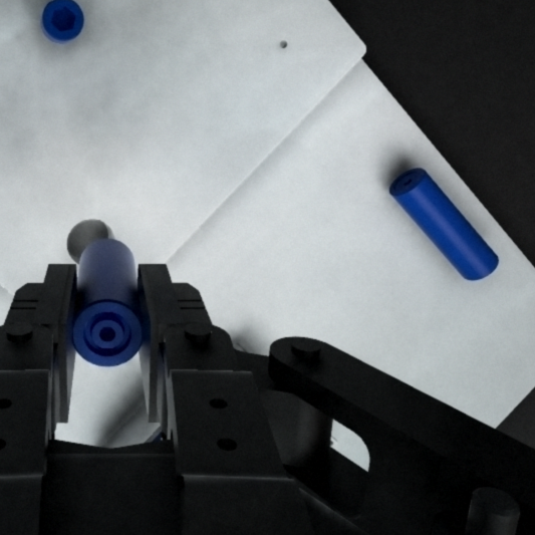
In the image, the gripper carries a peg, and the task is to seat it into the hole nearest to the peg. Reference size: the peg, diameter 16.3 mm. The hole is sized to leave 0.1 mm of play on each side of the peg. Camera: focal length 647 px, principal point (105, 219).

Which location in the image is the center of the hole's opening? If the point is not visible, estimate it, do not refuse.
(91, 243)
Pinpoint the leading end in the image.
(107, 264)
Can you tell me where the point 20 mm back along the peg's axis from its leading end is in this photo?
(107, 288)
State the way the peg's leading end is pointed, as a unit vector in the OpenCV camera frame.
[0.00, -0.25, 0.97]
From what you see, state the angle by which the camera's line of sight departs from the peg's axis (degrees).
19
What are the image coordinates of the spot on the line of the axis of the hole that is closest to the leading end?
(108, 264)
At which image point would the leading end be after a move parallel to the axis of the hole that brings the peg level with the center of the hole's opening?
(89, 243)
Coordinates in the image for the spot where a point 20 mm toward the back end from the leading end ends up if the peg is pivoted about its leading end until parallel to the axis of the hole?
(120, 280)
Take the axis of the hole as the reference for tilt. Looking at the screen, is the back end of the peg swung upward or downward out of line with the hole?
downward
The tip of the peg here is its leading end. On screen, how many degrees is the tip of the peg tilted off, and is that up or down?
6°, up
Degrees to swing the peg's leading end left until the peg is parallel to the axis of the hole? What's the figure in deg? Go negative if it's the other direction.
10
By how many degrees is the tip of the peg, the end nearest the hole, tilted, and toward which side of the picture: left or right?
10° to the right
